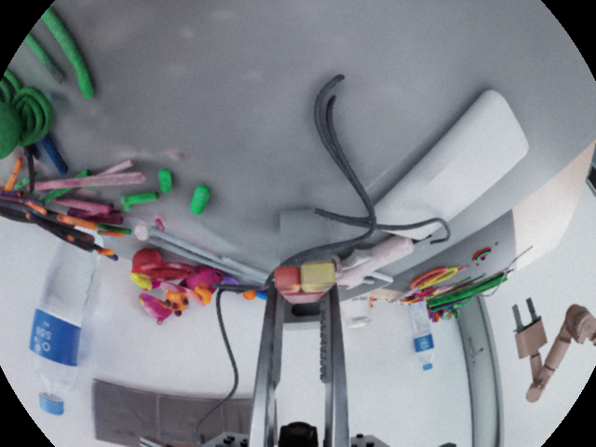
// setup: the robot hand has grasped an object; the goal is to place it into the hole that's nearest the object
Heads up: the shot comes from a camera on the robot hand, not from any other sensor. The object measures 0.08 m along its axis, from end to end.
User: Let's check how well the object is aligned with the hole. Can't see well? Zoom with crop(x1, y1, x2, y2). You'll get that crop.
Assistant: crop(230, 200, 360, 330)
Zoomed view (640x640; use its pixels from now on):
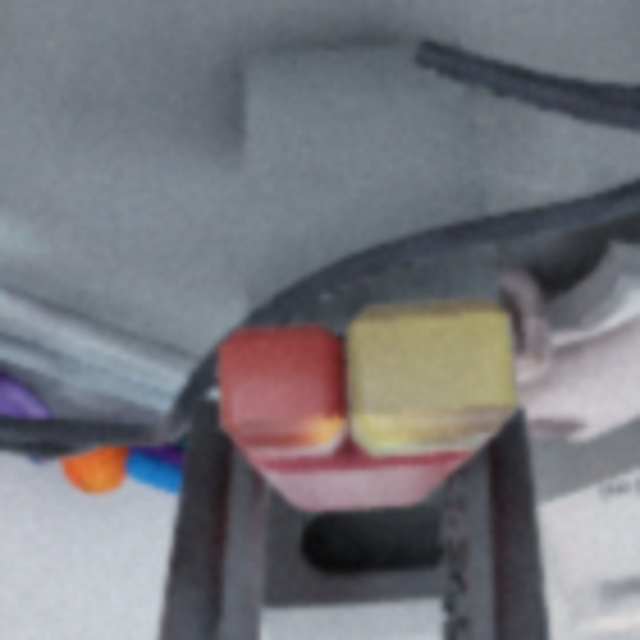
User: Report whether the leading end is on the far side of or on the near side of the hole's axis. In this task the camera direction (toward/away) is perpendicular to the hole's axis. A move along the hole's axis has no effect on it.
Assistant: far side
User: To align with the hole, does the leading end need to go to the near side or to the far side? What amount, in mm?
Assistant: near side, 6.5 mm
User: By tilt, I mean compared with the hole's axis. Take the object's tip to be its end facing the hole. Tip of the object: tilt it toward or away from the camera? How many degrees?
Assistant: Toward, 12.3°
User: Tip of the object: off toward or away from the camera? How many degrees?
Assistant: Away, 12.3°
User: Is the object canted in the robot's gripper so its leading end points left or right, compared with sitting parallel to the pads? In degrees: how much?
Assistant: right, 0.2°
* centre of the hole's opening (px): (384, 523)
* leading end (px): (357, 469)
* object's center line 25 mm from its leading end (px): (358, 451)
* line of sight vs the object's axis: 4.8°
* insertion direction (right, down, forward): [0.00, 0.57, 0.82]
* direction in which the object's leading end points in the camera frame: [0.02, 0.39, 0.92]
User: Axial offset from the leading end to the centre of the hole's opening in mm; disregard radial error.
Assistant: Can't tell exactly when looking along the axis: roughly 0 to 8 mm. A look from the side would help.
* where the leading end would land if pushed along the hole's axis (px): (357, 475)
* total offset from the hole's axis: 7.8 mm
